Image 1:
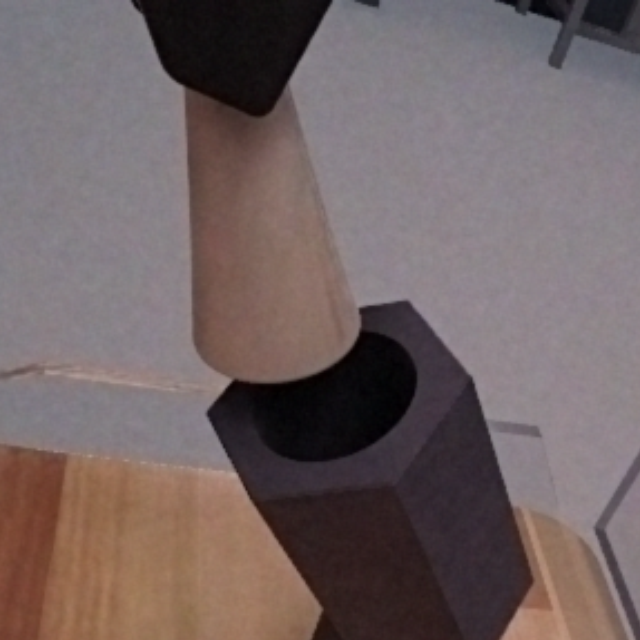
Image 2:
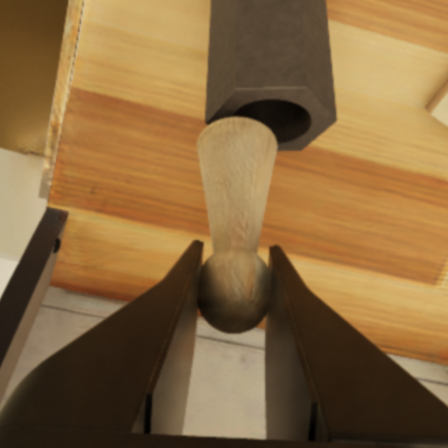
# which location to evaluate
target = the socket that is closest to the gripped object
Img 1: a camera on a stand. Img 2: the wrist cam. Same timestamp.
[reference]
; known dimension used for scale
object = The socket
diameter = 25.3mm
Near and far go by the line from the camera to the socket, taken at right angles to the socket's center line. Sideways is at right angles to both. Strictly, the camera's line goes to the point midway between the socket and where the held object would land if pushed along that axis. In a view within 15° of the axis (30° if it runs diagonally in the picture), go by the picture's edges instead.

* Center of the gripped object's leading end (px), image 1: (277, 331)
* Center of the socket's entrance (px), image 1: (333, 393)
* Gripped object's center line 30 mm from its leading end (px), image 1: (245, 137)
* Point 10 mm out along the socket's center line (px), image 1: (310, 345)
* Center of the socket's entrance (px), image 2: (271, 122)
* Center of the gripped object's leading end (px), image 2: (237, 144)
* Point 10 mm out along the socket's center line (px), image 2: (271, 150)
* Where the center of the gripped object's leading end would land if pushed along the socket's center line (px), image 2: (237, 127)
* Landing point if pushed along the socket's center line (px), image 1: (292, 361)
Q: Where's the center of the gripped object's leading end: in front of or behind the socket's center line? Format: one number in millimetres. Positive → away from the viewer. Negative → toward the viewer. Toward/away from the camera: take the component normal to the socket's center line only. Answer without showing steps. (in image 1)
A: 10
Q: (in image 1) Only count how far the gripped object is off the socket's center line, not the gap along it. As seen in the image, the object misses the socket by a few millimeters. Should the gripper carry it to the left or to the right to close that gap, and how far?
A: To the right, 3 mm
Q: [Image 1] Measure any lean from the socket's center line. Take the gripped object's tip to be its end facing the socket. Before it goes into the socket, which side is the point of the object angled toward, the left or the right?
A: It's angled toward the left.
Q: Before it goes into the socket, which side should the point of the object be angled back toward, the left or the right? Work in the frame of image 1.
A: It should be angled back toward the right.
